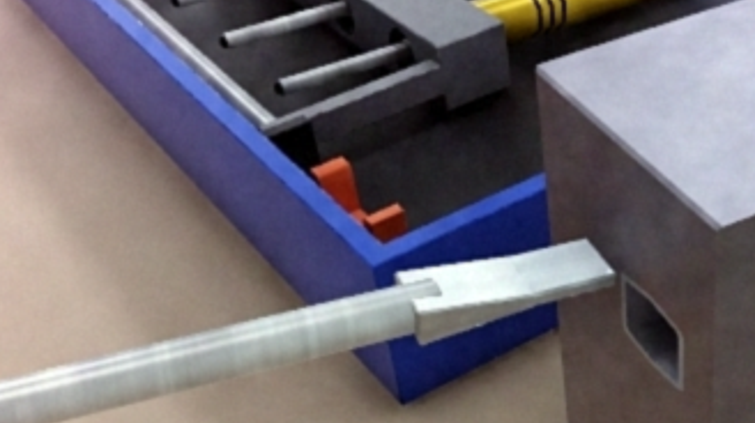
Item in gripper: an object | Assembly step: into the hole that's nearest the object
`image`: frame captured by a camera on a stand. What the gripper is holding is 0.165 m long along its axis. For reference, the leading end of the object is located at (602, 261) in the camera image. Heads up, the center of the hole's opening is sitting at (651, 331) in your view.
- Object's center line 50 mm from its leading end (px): (206, 358)
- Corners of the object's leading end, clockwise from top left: (587, 236), (618, 273), (617, 286), (587, 249)
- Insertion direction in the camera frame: [0.89, -0.36, 0.29]
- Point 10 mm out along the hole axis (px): (580, 360)
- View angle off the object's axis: 68 degrees
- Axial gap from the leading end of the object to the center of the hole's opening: 0.6 mm
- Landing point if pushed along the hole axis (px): (606, 259)

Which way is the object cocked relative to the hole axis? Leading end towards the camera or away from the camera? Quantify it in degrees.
Away, 1 degree

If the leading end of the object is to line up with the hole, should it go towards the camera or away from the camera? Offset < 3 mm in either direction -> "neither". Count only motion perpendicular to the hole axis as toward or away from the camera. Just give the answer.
Towards

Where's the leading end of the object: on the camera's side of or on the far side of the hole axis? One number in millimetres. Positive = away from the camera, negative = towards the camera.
+5.2

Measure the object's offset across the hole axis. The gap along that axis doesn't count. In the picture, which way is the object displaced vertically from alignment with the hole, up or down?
Up

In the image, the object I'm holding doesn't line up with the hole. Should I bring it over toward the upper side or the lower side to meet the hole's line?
lower

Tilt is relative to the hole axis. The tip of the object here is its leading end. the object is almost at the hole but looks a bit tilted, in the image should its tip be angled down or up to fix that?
its tip should be angled up.
